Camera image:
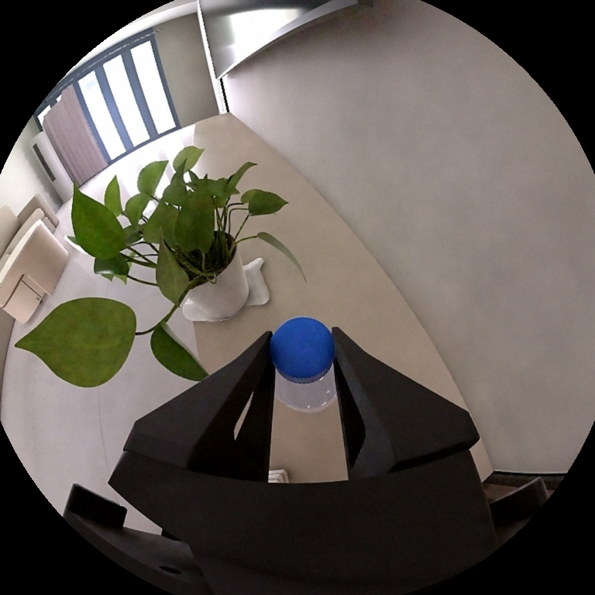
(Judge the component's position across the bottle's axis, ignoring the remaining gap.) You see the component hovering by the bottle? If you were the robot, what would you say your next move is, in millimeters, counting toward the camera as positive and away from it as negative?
-11 mm
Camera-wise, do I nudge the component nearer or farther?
farther
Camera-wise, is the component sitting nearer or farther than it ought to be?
nearer
